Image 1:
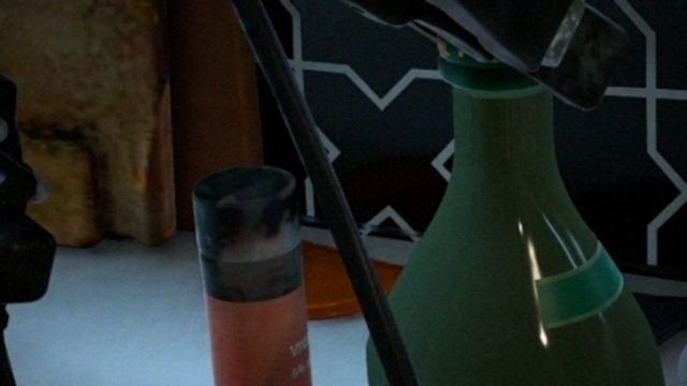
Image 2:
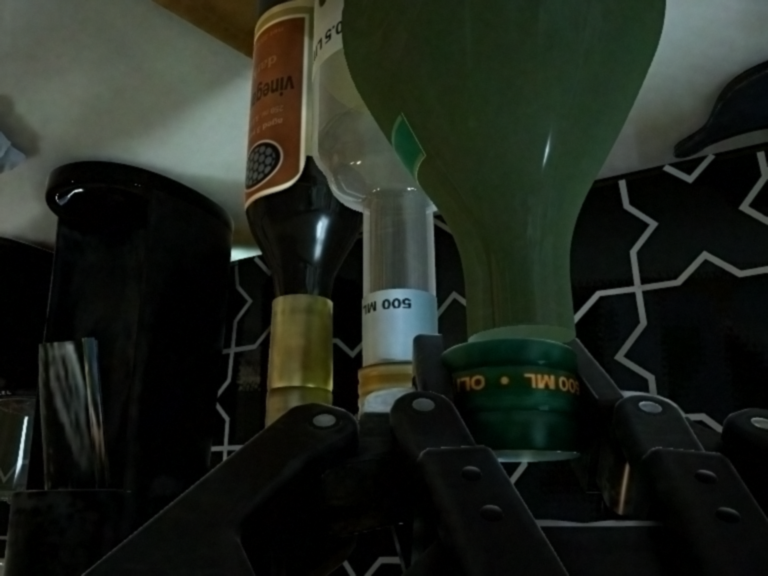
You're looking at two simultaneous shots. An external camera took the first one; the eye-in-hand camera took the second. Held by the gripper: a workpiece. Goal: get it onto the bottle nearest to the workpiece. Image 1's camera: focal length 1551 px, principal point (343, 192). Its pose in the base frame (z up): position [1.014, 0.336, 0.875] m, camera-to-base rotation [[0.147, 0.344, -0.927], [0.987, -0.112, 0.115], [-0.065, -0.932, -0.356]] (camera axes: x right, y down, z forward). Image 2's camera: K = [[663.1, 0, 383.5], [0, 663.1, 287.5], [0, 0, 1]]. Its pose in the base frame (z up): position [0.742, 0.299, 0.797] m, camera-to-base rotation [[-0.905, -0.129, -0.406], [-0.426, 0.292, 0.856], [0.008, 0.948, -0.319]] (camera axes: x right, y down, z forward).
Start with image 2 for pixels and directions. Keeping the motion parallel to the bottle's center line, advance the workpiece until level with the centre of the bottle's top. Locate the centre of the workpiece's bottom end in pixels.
(505, 335)

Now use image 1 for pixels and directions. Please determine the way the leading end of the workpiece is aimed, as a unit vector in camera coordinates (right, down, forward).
[0.06, 0.93, 0.37]

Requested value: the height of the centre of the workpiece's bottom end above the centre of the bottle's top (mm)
4.3

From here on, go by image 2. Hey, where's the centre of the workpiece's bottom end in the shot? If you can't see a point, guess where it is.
(506, 353)

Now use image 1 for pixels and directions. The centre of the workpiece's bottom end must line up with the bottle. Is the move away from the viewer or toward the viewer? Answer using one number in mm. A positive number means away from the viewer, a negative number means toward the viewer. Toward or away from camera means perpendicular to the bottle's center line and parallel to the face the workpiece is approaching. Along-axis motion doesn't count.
5.7

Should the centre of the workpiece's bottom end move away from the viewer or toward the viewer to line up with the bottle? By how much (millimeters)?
5.7 mm away

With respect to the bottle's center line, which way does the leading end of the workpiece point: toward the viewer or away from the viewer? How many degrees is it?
1° away

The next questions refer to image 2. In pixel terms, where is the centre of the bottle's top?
(521, 339)

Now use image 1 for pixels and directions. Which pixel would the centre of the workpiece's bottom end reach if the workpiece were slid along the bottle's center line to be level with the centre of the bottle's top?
(501, 90)

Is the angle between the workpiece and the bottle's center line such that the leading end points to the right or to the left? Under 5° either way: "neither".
neither

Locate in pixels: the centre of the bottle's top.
(502, 83)

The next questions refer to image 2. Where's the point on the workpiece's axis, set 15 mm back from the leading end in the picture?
(510, 419)

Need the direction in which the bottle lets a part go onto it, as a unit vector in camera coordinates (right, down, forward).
[-0.01, -0.95, 0.32]

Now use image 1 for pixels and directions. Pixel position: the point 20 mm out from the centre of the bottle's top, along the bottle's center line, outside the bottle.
(499, 6)

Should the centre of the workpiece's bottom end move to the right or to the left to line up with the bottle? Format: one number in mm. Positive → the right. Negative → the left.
0.1

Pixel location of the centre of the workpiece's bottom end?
(501, 73)
